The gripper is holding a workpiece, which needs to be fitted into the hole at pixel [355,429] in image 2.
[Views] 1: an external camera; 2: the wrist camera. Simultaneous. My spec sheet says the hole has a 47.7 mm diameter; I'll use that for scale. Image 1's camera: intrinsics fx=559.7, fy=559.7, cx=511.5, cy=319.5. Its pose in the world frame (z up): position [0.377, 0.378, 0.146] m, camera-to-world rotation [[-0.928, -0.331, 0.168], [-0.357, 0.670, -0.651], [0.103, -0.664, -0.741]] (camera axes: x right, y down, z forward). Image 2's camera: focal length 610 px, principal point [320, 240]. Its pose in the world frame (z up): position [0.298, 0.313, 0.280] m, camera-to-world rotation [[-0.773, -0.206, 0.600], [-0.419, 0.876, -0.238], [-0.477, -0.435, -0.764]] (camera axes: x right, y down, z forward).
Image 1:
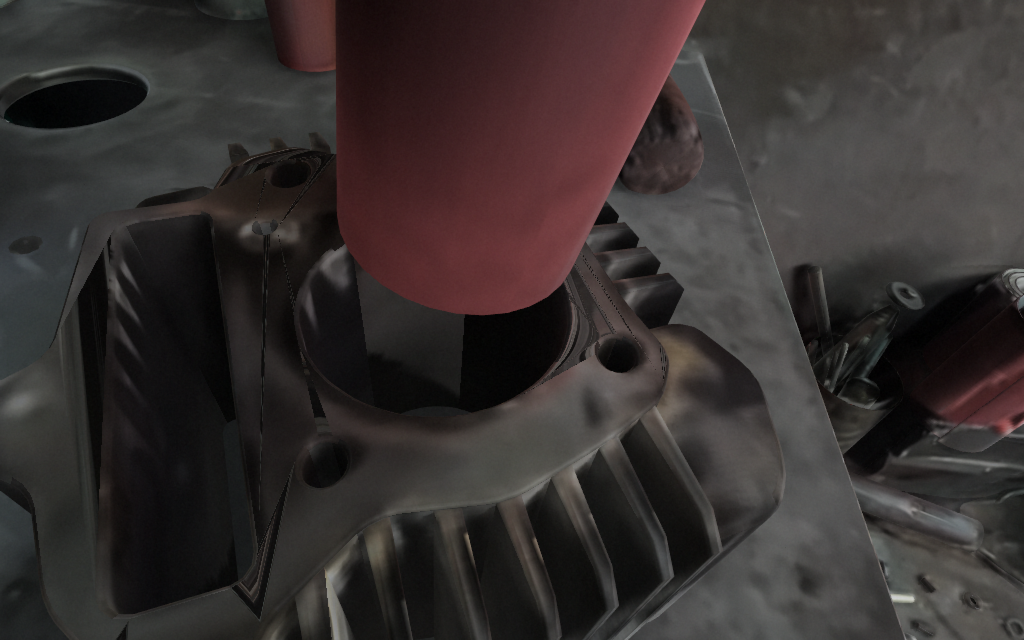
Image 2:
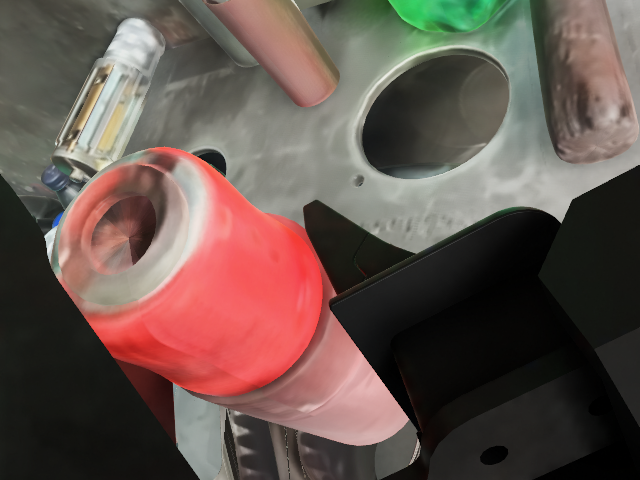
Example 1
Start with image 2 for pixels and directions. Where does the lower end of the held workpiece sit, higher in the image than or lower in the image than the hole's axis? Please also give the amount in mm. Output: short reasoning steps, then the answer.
Leading end at [360, 380], hole at [355, 429]
Gap along the axis ≈ 5.6 mm
Pushed straight in, it lands at [366, 383]
Its miss has a component of 45.4 px toward the top of the picture
Scale that way ≈ 2.75 px/mm
Offset = 45.4 / 2.75 = 16.5 mm
Answer: Higher, 16.5 mm
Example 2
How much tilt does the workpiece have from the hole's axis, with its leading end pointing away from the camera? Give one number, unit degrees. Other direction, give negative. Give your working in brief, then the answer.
If it were straight, the workpiece would be seen about 29° from end-on
It's seen about 20° from end-on
Its rear end leans 29 - 20 = 9° nearer to the camera, so its leading end points further from the camera
Answer: 9
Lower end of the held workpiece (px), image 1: [462, 219]
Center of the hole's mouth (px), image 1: [437, 301]
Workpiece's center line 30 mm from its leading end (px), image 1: [496, 75]
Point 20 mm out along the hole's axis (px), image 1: [438, 211]
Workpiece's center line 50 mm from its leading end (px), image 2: [310, 348]
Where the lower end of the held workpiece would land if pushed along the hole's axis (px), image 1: [461, 242]
